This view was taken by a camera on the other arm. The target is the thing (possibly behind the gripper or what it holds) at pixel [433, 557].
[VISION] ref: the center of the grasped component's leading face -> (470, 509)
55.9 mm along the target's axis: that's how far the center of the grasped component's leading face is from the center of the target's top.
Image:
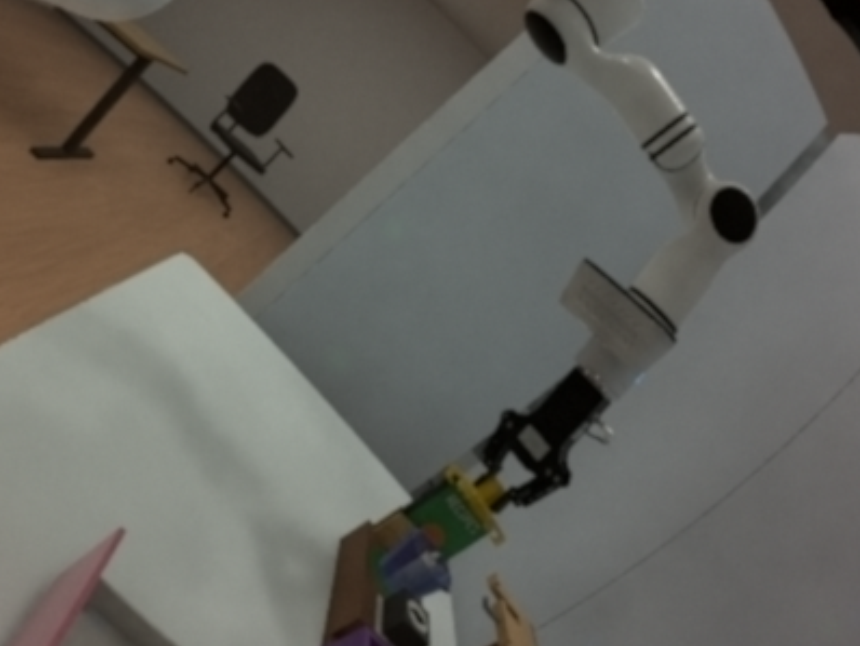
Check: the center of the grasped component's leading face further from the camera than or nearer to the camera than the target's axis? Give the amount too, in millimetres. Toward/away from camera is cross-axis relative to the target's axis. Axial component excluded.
Can't tell exactly from this view: probably between 17.0 mm nearer and 14.0 mm further. A closer look or another angle would help.
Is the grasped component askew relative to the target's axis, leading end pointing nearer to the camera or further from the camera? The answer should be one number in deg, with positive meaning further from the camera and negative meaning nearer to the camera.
-14.6
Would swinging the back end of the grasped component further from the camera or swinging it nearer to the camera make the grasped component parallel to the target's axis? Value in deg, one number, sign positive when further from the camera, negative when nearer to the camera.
-14.6
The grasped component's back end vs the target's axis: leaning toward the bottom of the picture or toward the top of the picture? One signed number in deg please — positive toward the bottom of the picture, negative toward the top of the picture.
-1.3
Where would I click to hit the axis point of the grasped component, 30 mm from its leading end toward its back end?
(495, 490)
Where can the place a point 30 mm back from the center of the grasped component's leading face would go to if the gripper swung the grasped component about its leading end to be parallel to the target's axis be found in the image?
(496, 491)
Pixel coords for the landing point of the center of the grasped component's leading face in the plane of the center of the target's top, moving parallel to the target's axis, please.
(422, 541)
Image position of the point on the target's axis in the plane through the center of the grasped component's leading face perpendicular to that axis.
(481, 525)
